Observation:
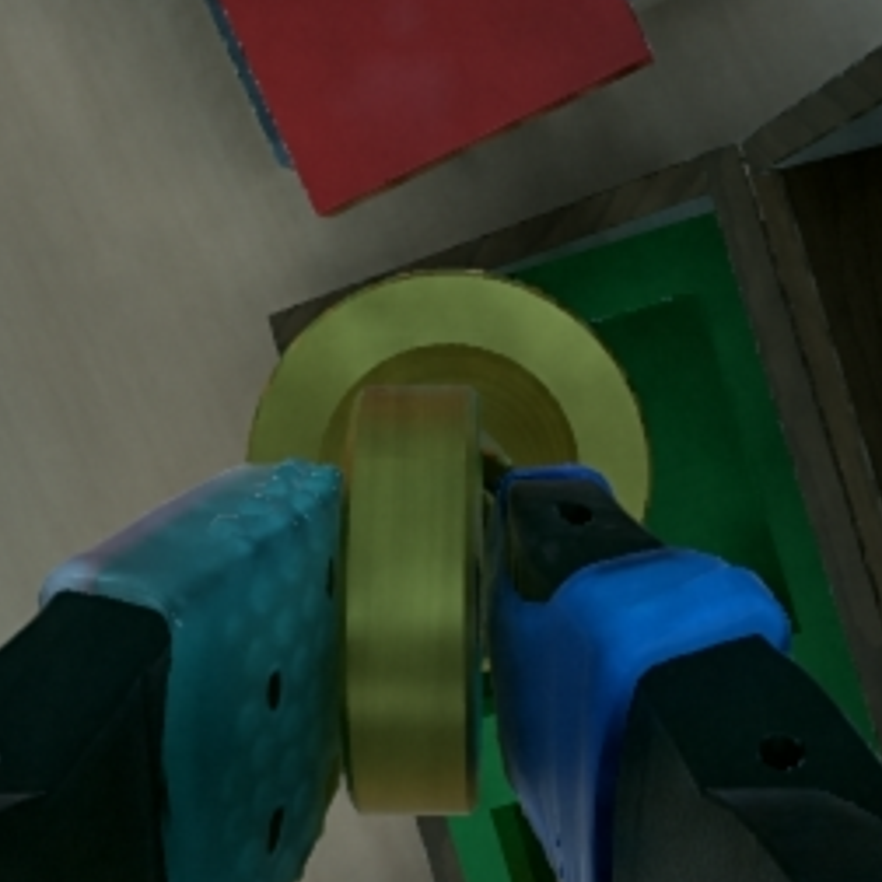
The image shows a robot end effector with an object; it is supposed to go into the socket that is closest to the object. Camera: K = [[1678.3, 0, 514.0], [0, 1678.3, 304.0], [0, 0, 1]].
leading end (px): (451, 464)
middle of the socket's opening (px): (578, 508)
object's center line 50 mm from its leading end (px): (425, 567)
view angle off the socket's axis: 10 degrees
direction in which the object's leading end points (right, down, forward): [0.00, -0.05, 1.00]
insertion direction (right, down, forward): [0.15, -0.01, 0.99]
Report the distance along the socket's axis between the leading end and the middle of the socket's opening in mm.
Hard to tell from nearly end-on: about 25 to 47 mm. A look from the side would help.
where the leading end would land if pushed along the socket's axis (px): (506, 434)
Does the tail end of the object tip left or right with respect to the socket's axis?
right
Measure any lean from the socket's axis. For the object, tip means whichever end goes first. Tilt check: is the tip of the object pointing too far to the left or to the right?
left
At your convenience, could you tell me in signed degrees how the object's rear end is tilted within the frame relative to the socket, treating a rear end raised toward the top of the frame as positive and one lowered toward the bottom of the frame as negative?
-3°
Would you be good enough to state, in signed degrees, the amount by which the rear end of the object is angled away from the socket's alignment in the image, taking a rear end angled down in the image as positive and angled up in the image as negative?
+3°
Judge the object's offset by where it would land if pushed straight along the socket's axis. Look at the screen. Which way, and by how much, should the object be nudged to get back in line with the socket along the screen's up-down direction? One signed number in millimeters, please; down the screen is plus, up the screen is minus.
+9.0 mm
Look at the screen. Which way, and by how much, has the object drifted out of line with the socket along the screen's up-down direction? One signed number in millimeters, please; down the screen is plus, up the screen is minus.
-9.0 mm
